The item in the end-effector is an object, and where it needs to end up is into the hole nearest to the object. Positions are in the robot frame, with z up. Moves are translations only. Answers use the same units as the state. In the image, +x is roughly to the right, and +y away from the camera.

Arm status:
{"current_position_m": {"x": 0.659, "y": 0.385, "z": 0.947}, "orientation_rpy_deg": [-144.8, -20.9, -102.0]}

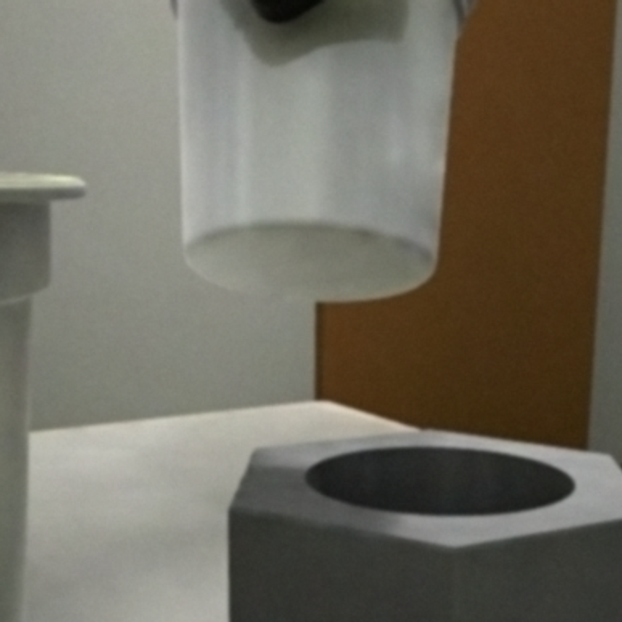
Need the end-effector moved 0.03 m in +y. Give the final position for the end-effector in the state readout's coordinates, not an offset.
{"x": 0.659, "y": 0.415, "z": 0.947}
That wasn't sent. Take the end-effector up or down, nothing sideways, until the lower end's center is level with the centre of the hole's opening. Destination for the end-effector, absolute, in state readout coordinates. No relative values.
{"x": 0.659, "y": 0.385, "z": 0.918}
